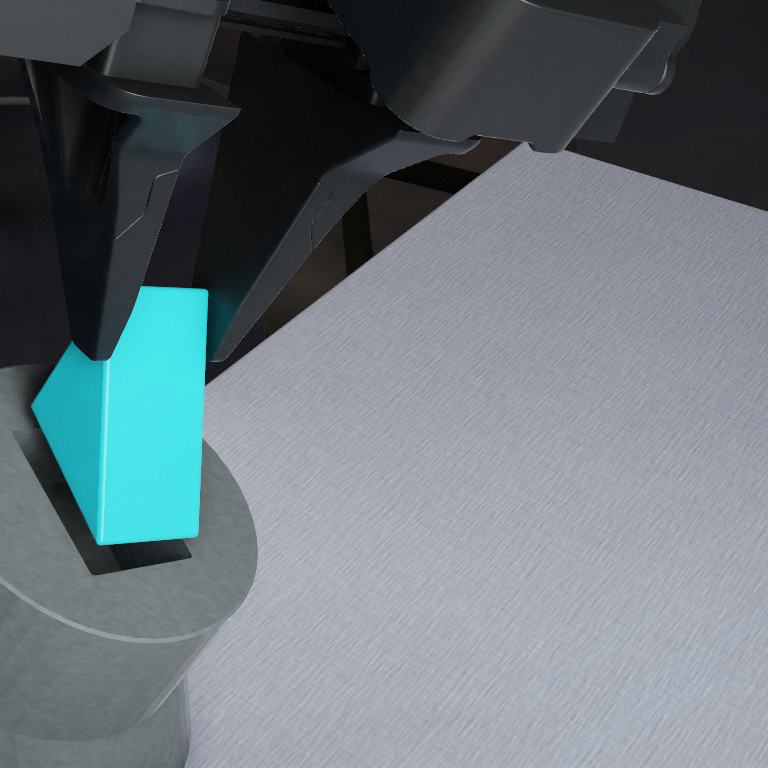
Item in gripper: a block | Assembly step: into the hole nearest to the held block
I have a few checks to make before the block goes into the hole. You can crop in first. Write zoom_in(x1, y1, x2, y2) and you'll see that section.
zoom_in(0, 280, 330, 610)
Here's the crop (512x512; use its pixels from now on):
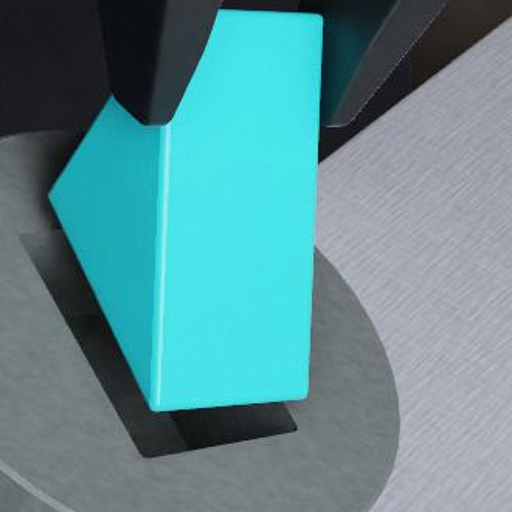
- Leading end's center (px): (174, 298)
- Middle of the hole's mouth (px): (159, 332)
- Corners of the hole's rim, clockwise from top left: (16, 234), (173, 217), (300, 430), (143, 459)
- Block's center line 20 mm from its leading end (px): (236, 213)
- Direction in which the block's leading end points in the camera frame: [-0.53, 0.65, 0.54]
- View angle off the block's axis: 50°
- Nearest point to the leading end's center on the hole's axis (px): (168, 319)
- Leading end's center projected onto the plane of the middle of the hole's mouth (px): (165, 312)

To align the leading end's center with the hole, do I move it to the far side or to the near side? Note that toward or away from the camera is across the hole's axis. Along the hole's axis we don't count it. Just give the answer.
Near side

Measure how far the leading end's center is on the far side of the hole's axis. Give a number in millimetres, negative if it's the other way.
4.7

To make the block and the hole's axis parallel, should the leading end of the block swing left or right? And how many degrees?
1° right

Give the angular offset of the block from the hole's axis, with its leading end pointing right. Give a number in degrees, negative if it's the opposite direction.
-1

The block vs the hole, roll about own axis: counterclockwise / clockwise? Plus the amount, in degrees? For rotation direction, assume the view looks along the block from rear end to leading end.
4° clockwise

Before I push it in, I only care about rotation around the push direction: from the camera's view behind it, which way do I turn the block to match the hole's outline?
Counterclockwise

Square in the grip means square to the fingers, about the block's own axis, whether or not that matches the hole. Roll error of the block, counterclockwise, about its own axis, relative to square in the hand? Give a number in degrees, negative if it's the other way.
1
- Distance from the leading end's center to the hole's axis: 4.8 mm
